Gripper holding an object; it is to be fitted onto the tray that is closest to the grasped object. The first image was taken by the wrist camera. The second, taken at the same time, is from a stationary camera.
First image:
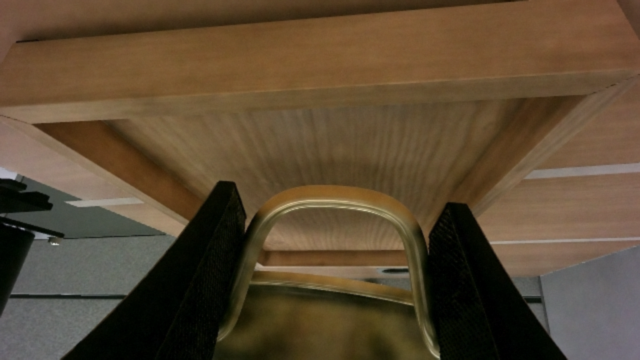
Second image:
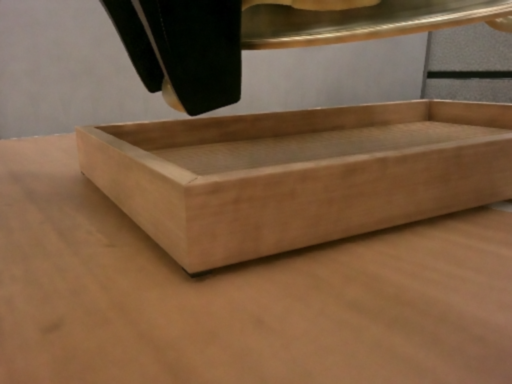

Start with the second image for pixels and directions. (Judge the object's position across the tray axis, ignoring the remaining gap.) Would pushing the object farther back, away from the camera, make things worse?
Yes
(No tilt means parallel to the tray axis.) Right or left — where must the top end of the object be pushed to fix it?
It must be pushed to the right.
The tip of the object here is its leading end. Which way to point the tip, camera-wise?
Toward the camera.
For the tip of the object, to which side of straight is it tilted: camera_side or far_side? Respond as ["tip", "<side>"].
["tip", "far_side"]
